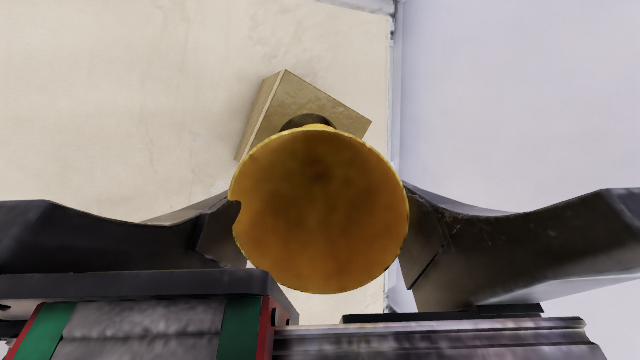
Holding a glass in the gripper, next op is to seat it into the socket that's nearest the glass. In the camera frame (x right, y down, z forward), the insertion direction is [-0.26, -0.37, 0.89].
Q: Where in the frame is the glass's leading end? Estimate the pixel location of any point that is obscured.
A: [316, 157]

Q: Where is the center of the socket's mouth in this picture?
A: [308, 148]

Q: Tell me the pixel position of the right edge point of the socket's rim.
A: [341, 146]

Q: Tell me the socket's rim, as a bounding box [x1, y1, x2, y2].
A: [274, 113, 341, 179]

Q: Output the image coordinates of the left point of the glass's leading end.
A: [282, 159]

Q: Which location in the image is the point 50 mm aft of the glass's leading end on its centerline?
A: [317, 167]

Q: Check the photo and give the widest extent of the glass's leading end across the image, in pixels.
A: 67 px

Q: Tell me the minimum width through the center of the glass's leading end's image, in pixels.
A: 66 px

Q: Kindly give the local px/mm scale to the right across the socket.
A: 0.8

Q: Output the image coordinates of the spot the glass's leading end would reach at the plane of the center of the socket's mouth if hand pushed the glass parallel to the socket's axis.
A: [313, 154]

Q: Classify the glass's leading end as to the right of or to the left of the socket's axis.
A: Right

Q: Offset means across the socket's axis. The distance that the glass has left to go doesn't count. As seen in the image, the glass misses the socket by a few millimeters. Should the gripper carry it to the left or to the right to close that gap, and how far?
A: To the left, 6 mm

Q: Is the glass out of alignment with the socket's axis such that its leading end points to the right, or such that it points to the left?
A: Right

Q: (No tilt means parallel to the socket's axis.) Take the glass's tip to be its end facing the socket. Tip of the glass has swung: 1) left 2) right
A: 2

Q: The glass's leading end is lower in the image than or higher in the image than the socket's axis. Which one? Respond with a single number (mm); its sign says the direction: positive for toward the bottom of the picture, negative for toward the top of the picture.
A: 8

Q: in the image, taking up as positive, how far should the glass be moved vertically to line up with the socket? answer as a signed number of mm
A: +8 mm

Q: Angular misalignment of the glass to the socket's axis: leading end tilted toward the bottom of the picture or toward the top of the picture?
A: Down

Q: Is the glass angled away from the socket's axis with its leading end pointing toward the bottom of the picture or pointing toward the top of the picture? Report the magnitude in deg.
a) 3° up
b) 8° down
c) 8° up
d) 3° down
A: b
